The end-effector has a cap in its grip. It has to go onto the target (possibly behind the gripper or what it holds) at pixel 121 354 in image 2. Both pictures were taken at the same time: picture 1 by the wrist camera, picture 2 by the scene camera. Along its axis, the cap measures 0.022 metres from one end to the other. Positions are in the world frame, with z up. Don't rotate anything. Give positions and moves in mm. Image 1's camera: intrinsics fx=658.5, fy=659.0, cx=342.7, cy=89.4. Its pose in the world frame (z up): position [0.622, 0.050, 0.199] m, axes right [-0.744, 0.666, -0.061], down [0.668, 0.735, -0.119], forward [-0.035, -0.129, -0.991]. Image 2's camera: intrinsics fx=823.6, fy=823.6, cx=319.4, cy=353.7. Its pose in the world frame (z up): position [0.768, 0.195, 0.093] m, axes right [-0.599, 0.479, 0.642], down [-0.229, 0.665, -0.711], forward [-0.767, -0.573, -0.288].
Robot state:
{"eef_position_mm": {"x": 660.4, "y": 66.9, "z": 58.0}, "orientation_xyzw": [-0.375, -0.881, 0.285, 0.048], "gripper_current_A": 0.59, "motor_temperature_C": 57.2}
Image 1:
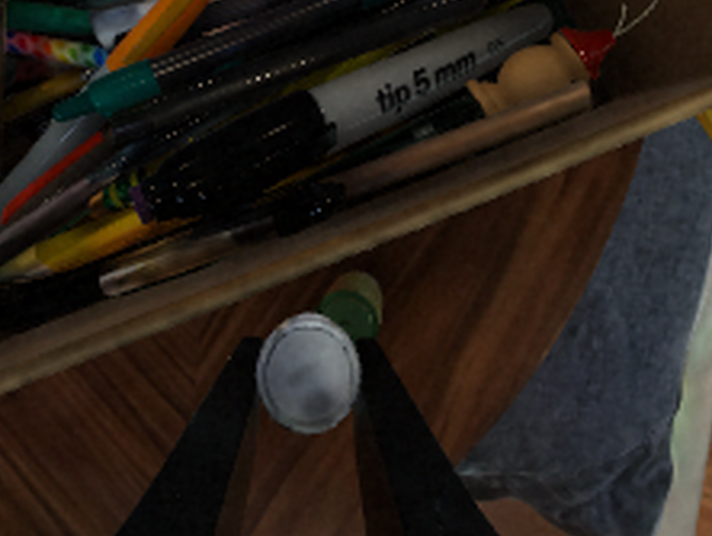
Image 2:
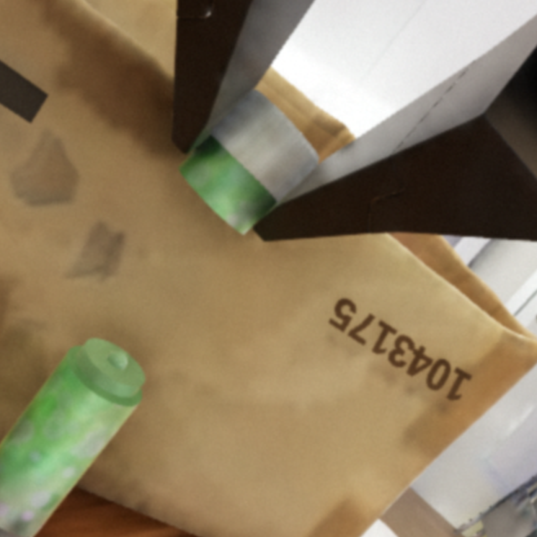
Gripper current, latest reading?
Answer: 0.59 A
